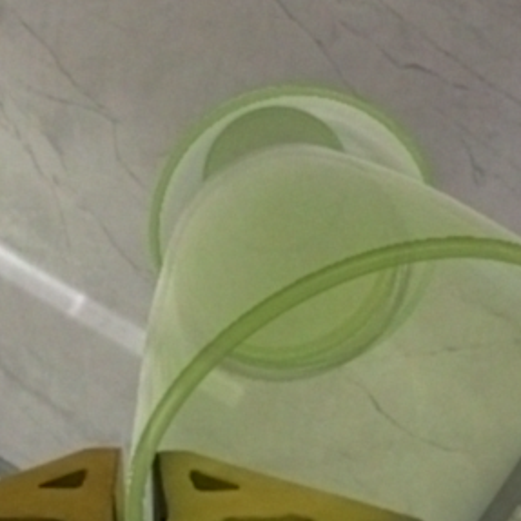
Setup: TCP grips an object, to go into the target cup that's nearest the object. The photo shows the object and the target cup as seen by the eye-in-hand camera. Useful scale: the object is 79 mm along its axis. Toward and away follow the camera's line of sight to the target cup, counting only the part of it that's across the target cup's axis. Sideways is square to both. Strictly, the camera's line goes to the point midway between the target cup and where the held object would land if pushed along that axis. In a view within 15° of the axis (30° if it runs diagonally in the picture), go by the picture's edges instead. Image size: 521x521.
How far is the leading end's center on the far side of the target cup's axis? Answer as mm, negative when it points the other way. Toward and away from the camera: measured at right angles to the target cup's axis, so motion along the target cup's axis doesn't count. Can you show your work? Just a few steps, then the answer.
Leading end at (285, 257), target cup at (298, 237)
Gap along the axis ≈ 36.7 mm
Pushed straight in, it lands at (274, 217)
Its miss has a component of 26.1 px closer to the camera
Scale that way ≈ 3.51 px/mm
Offset = 26.1 / 3.51 = 7.4 mm
So: -7.4
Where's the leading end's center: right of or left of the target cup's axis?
left
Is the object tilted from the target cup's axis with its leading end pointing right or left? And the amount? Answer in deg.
left, 5°
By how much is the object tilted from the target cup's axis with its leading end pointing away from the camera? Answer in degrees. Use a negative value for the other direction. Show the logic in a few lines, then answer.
If it were straight, the object would be seen about 18° from end-on
It's seen about 27° from end-on
Its rear end leans 27 - 18 = 9° farther from the camera, so its leading end points closer to the camera
So: -9
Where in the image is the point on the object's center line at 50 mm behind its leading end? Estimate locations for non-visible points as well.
(347, 379)
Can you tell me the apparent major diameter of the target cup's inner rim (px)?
277 px
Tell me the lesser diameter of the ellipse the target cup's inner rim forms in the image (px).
267 px
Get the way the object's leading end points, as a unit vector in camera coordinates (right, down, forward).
[0.01, -0.39, 0.92]
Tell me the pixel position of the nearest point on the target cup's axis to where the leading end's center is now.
(313, 280)
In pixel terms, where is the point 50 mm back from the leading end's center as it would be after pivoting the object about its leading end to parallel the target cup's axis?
(309, 348)
